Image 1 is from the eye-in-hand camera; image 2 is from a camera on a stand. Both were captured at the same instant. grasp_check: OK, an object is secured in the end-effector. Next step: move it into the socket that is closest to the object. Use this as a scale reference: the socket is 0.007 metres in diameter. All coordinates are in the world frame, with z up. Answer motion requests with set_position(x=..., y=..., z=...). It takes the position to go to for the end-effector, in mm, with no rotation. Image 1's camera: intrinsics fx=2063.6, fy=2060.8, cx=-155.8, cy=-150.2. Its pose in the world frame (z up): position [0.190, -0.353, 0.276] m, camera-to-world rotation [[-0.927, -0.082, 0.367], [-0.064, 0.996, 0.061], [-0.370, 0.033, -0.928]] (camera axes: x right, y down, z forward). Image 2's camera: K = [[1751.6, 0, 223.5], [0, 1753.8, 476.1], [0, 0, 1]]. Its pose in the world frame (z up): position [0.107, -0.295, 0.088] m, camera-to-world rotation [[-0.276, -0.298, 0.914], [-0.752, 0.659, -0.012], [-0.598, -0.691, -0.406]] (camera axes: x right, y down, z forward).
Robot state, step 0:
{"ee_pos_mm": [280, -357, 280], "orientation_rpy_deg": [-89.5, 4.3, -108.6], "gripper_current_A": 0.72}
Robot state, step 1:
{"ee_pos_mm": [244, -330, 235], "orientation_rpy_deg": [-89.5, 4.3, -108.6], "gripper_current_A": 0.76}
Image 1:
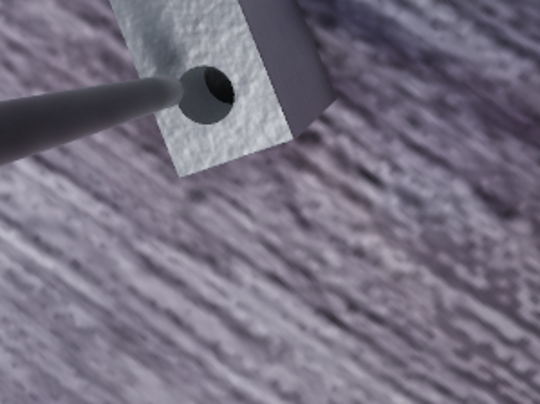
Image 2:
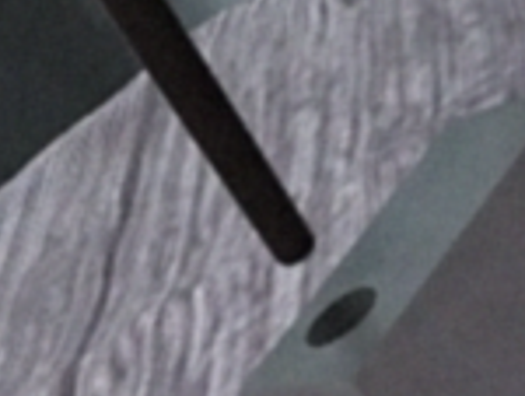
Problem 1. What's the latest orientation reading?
[-89.5, 4.3, -108.6]

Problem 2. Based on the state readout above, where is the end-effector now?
[244, -330, 235]

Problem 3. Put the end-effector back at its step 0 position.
set_position(x=280, y=-357, z=280)
